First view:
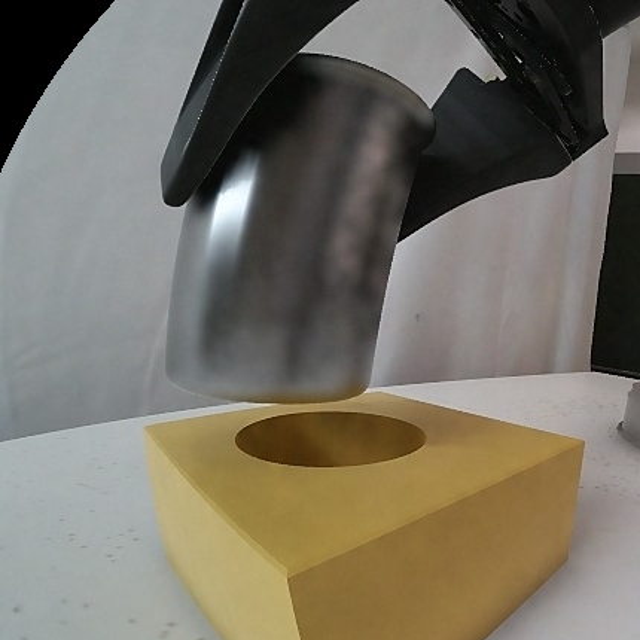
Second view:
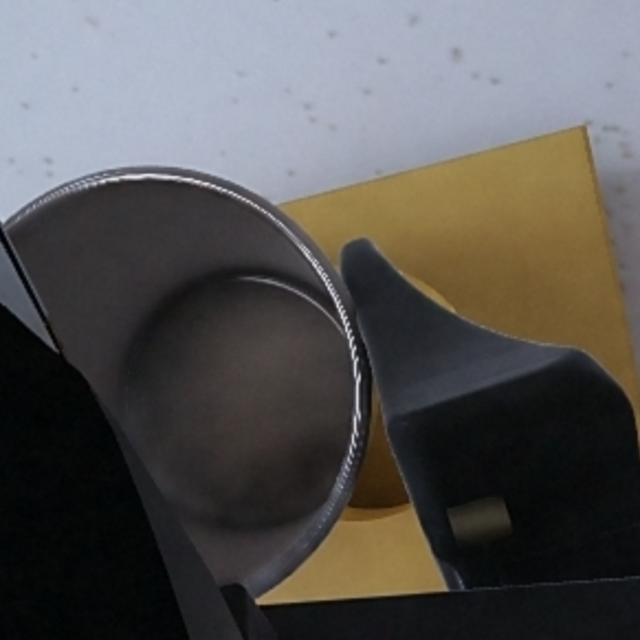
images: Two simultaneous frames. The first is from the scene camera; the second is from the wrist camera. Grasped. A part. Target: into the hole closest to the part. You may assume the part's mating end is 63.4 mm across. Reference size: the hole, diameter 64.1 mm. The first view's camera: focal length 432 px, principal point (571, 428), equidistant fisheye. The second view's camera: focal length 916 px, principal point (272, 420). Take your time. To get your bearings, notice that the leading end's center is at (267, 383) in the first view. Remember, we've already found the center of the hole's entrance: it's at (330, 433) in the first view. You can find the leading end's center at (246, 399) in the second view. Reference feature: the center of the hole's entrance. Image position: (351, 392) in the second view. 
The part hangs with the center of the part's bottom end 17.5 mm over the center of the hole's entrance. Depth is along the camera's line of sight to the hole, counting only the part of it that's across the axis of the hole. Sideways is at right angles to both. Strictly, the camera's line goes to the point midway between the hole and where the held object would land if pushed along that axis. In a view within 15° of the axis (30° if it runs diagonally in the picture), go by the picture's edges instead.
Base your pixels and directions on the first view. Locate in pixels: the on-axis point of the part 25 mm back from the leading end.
(277, 295)
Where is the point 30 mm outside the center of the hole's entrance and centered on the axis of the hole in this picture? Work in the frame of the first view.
(333, 338)
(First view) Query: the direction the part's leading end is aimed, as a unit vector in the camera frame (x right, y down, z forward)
[-0.19, 0.97, 0.18]
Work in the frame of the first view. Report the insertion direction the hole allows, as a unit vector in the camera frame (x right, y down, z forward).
[-0.13, 0.97, 0.22]
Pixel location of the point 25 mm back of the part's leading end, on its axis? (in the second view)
(222, 398)
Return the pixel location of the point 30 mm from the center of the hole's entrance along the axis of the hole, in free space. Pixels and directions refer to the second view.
(330, 387)
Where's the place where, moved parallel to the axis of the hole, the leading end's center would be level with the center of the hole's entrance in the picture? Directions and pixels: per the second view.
(264, 400)
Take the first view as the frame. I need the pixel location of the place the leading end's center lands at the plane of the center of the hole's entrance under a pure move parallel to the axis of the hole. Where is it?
(268, 443)
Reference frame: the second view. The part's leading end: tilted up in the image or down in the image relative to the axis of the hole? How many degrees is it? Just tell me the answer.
up, 1°
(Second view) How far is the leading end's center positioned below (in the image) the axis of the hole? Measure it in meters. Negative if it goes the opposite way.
0.0020
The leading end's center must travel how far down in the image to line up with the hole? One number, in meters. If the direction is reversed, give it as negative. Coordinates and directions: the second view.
-0.0020
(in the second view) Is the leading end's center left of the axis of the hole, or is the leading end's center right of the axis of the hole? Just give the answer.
left
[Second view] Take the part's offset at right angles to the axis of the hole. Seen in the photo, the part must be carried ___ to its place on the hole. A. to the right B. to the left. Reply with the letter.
A
